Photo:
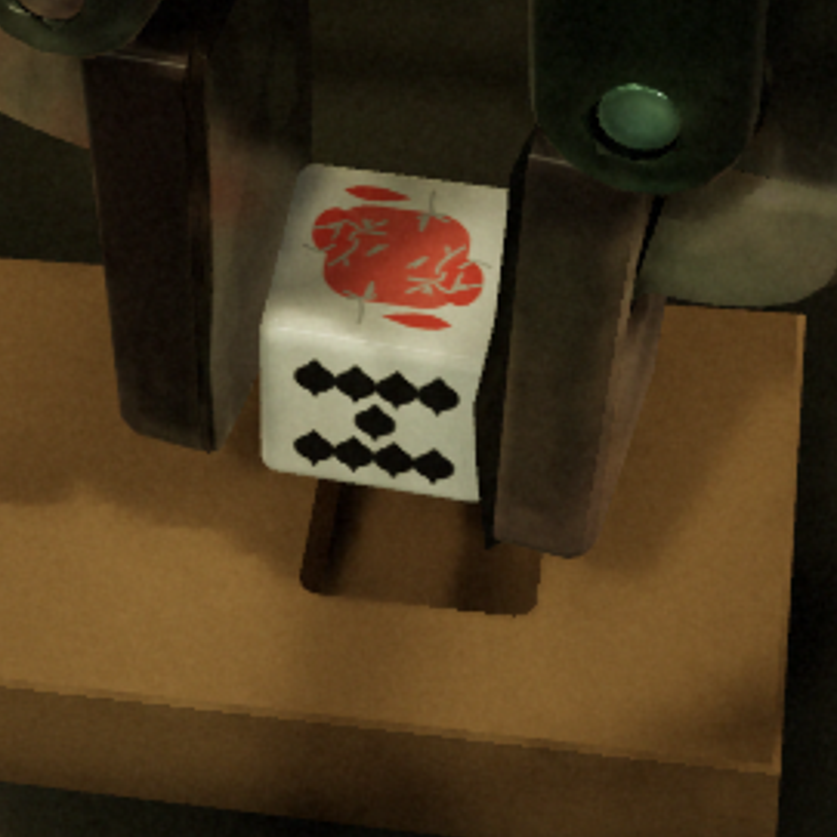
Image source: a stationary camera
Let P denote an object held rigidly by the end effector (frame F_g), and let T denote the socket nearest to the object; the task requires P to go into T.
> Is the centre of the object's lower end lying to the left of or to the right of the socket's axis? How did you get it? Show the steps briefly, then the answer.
Lower end at (390, 404), socket at (429, 507)
Gap along the axis ≈ 15.0 mm
Pushed straight in, it lands at (403, 527)
Its miss has a component of 27.6 px to the left
Scale that way ≈ 13.56 px/mm
Offset = 27.6 / 13.56 = 2.0 mm
Final answer: left
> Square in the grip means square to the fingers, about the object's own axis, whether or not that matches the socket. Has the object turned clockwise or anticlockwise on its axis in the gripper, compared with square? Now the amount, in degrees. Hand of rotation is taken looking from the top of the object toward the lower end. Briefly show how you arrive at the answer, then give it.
Across its lower end, its midline runs from (279, 388) to (503, 420)
Square in the fingers, that would run from (284, 373) to (499, 434)
So it's rolled about 10° anticlockwise
Final answer: anticlockwise, 10 degrees
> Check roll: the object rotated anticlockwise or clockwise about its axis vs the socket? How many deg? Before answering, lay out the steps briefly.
Across its lower end, its midline runs from (279, 388) to (503, 420)
Matched to the socket, that would run from (278, 389) to (504, 418)
So it's rolled about 1° clockwise
Final answer: clockwise, 1 degree
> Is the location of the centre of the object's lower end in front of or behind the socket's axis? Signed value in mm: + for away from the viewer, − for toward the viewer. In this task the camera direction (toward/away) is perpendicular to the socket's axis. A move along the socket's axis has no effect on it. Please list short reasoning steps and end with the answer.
Lower end at (390, 404), socket at (429, 507)
Gap along the axis ≈ 15.0 mm
Pushed straight in, it lands at (403, 527)
Its miss has a component of 17.9 px toward the viewer
Scale that way ≈ 11.07 px/mm
Offset = 17.9 / 11.07 = 1.6 mm
Final answer: -1.6
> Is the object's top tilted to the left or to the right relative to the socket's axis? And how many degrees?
right, 5 degrees
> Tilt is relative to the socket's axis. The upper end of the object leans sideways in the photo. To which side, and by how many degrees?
Right, 5°
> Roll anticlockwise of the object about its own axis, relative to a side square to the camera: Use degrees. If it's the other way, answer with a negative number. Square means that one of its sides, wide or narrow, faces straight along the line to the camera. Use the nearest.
-8
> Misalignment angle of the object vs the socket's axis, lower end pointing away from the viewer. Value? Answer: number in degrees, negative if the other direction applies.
-1
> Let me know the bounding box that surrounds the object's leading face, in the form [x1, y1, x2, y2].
[257, 303, 518, 512]
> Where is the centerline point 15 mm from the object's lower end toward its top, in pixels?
(393, 262)
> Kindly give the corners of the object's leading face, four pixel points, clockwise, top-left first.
(299, 303), (518, 332), (488, 512), (257, 477)
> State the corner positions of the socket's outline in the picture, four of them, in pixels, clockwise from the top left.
(332, 405), (558, 424), (534, 618), (296, 593)
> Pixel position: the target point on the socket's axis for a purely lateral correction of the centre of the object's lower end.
(417, 383)
